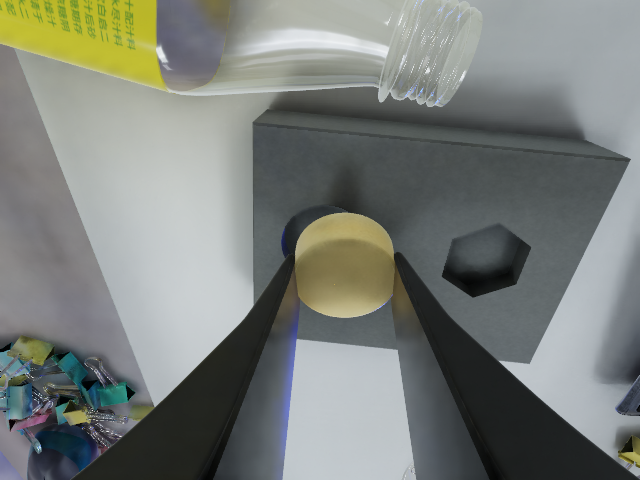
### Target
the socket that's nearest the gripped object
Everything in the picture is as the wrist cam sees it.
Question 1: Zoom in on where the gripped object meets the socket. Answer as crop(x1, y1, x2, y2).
crop(200, 130, 430, 360)
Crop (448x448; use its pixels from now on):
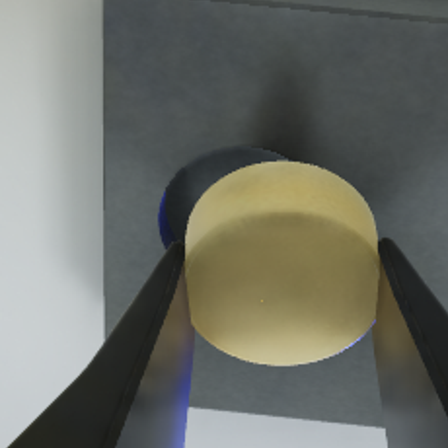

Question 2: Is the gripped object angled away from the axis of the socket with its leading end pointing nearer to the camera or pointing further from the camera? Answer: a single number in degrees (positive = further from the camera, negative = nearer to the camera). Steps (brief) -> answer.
If it were straight, the gripped object would be seen about 30° from end-on
It's seen about 37° from end-on
Its tail end leans 37 - 30 = 7° further from the camera, so its leading end points nearer to the camera
Final answer: -7

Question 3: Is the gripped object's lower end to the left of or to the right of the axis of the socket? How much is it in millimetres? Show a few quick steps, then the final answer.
Leading end at (280, 241), socket at (243, 225)
Gap along the axis ≈ 16.7 mm
Pushed straight in, it lands at (281, 196)
Its miss has a component of 35.9 px to the right
Scale that way ≈ 5.22 px/mm
Offset = 35.9 / 5.22 = 6.9 mm
Final answer: 6.9 mm right

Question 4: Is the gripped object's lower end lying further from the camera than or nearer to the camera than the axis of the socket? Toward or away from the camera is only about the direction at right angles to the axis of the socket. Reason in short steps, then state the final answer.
Leading end at (280, 241), socket at (243, 225)
Gap along the axis ≈ 16.7 mm
Pushed straight in, it lands at (281, 196)
Its miss has a component of 31.4 px nearer to the camera
Scale that way ≈ 4.6 px/mm
Offset = 31.4 / 4.6 = 6.8 mm
Final answer: Nearer
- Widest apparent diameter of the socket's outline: 171 px
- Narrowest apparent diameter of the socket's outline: 149 px
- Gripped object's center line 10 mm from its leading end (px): (281, 279)
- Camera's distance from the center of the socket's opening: 14.0 cm
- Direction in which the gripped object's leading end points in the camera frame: [0.04, -0.58, 0.82]
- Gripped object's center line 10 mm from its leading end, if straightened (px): (280, 273)
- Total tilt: 7 deg
